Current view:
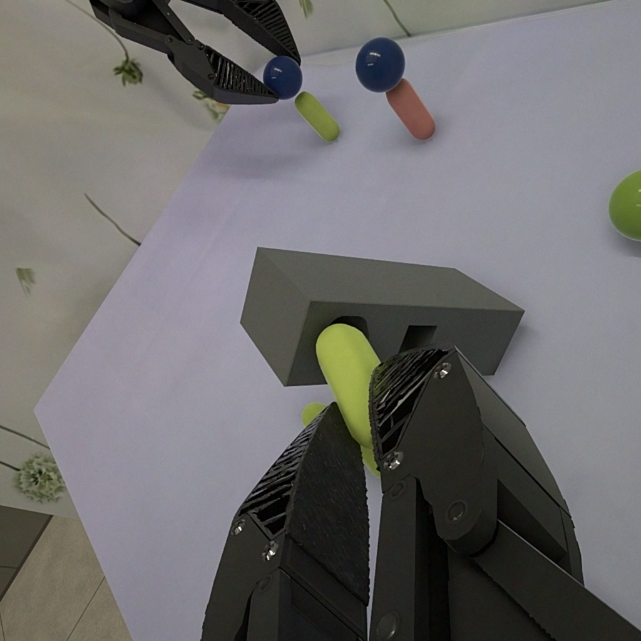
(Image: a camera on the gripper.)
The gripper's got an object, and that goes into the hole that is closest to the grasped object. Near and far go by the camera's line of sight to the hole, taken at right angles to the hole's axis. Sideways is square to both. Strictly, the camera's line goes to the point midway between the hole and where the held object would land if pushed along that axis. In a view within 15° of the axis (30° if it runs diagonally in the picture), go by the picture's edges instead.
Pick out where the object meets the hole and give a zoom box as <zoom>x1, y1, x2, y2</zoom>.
<zoom>250, 280, 410, 440</zoom>
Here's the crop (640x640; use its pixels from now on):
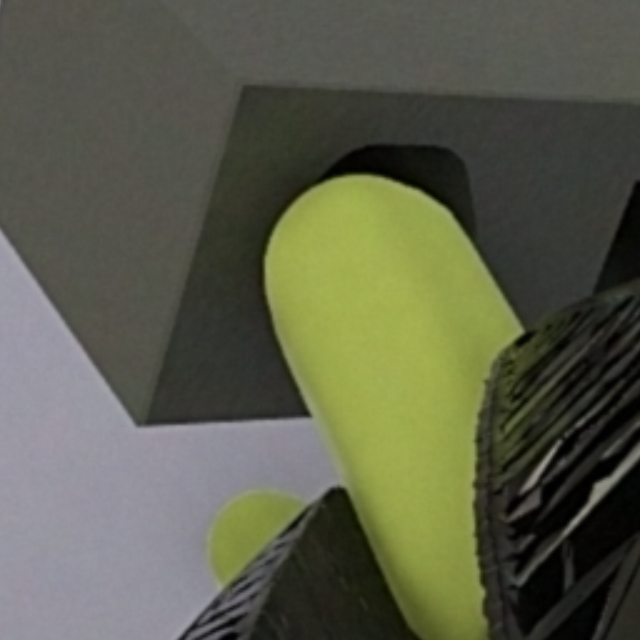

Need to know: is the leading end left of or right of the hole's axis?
Left

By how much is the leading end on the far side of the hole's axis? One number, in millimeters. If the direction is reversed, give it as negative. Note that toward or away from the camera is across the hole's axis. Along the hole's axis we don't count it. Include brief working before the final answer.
Leading end at (339, 228), hole at (373, 248)
Gap along the axis ≈ 3.1 mm
Pushed straight in, it lands at (324, 212)
Its miss has a component of 59.8 px toward the camera
Scale that way ≈ 7.15 px/mm
Offset = 59.8 / 7.15 = 8.4 mm
So: -8.4

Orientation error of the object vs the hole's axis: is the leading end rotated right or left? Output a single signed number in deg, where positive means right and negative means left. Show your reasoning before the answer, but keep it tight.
Leading end at (339, 228)
30 mm back along its center line: (448, 438)
If it were straight, that would be at (504, 401)
The difference has a component of 65.0 px left
At about 11.53 px/mm, that's 65.0 / 11.53 = 5.6 mm
Its tail end leans asin(5.6 / 30) = 11° that way, so its leading end points right
So: 11

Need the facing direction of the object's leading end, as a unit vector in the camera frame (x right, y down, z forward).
[-0.29, -0.58, 0.76]

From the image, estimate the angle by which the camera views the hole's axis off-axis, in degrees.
45°

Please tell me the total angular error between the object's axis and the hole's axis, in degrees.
11°
